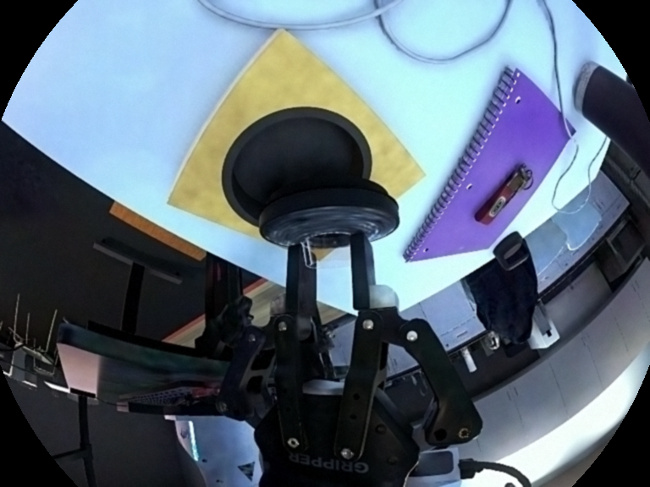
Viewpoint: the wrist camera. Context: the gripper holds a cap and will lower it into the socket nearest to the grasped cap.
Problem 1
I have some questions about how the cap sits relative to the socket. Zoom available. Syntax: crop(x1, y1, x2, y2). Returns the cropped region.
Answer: crop(160, 50, 420, 310)
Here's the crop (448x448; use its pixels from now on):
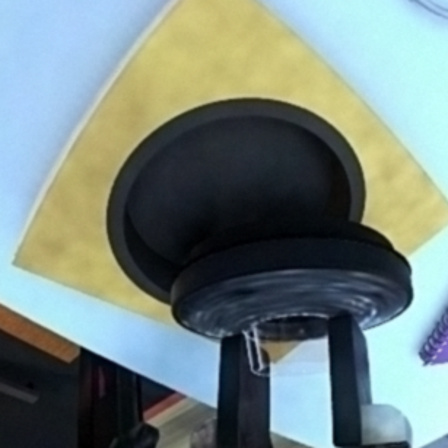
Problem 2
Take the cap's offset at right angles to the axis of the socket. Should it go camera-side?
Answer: Yes.
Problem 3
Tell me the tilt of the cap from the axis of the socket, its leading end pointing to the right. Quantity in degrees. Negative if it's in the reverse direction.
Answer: +14.3
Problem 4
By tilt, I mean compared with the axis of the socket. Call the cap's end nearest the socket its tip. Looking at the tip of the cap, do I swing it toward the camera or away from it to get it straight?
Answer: Away
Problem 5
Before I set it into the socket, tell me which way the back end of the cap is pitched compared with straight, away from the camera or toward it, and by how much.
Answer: Away from the camera by 21.2°
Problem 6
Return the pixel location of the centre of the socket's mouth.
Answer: (241, 224)
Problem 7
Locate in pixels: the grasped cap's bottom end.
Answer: (290, 269)
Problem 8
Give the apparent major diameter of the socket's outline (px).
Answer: 231 px
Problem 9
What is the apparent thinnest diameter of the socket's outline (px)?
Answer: 184 px
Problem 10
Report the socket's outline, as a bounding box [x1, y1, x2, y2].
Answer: [123, 116, 350, 304]
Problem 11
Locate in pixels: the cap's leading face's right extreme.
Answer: (394, 260)
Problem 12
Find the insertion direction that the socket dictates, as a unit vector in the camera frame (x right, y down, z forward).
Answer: [-0.25, -0.76, 0.60]
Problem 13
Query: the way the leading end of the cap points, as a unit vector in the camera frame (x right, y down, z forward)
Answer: [-0.06, -0.97, 0.25]
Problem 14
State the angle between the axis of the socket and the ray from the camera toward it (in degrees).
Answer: 37.2°
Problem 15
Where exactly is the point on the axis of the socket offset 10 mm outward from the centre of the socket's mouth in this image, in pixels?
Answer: (246, 242)
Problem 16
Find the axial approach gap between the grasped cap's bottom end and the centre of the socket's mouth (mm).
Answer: 15.8 mm
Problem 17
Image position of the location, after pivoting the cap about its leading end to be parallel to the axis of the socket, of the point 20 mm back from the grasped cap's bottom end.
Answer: (307, 314)
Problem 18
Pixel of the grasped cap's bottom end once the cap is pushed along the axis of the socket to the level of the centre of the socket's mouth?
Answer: (278, 240)
